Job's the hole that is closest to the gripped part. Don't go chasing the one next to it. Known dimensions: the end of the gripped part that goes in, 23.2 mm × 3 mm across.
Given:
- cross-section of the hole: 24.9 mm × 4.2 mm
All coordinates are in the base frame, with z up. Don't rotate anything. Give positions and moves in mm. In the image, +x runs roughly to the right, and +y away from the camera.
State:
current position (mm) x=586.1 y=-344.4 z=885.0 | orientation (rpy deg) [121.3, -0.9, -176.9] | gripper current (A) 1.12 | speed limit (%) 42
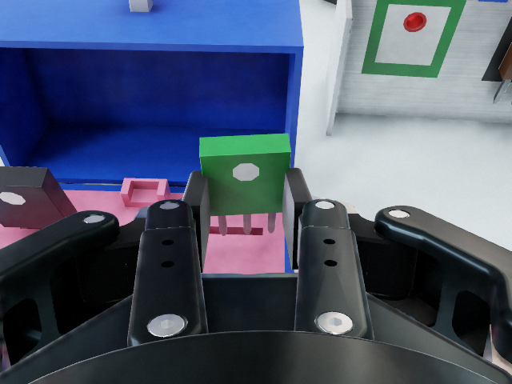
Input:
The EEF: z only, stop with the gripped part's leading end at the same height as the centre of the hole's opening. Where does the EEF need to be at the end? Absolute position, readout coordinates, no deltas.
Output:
x=586.1 y=-344.4 z=877.0
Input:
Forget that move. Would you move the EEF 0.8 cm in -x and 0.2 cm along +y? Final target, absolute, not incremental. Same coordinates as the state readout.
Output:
x=578.1 y=-342.4 z=885.0
